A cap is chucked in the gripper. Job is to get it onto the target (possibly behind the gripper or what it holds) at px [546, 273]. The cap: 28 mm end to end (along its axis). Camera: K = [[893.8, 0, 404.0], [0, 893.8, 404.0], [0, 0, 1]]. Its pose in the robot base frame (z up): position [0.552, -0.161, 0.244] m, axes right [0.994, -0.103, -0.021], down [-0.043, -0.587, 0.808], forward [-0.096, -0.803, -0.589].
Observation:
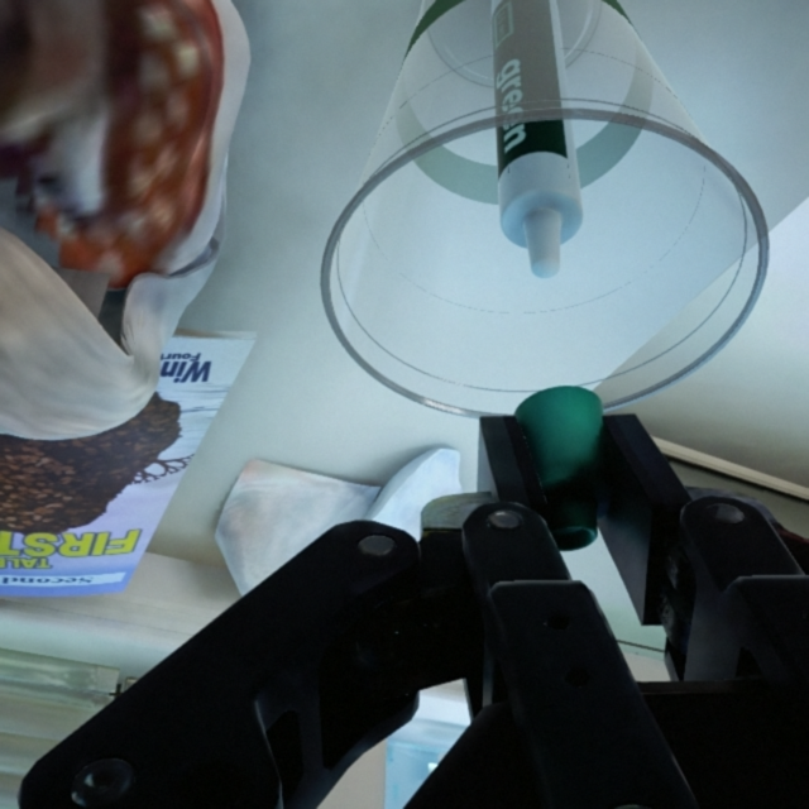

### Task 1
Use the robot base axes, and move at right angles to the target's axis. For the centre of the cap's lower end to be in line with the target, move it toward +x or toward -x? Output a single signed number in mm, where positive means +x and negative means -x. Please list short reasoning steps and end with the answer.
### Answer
Move to the right ≈ 0.6 mm, along [1.00, 0.09, 0.00]
Move further from the camera ≈ -7.1 mm, along [0.09, -1.00, 0.00]
x: 0.6 × 1.0 + -7.1 × 0.09 = 0.0 mm
Answer: 0.0
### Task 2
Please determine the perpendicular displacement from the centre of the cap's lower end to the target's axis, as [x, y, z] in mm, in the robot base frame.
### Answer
[0.0, 7.1, 0.0]
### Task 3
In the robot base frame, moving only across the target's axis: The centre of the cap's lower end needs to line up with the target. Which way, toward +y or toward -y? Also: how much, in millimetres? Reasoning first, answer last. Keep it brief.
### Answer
Move to the right ≈ 0.6 mm, along [1.00, 0.09, 0.00]
Move further from the camera ≈ -7.1 mm, along [0.09, -1.00, 0.00]
y: 0.6 × 0.09 + -7.1 × -1.0 = 7.2 mm
Answer: +y, 7.2 mm
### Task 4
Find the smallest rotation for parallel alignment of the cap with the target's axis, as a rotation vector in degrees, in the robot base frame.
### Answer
[-1, 0, 0]
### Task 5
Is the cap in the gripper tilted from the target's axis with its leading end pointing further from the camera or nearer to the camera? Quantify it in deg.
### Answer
Nearer, 1 deg
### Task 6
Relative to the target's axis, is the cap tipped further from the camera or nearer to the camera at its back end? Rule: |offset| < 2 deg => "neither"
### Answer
neither
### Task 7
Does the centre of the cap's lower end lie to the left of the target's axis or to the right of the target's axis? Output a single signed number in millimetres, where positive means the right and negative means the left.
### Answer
-0.6
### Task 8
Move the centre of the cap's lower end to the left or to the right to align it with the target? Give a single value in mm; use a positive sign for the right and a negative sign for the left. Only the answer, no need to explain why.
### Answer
0.6
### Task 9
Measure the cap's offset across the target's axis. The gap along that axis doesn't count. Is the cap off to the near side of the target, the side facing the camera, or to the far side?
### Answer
far
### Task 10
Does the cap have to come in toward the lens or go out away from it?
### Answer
in
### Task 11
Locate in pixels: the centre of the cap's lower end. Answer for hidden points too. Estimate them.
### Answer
(556, 410)
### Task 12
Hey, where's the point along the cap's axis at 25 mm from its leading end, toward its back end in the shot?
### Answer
(567, 526)
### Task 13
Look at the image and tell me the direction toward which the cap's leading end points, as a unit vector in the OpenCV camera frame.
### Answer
[0.02, -0.81, 0.58]
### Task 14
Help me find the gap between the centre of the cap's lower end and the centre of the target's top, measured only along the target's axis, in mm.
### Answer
29.8 mm
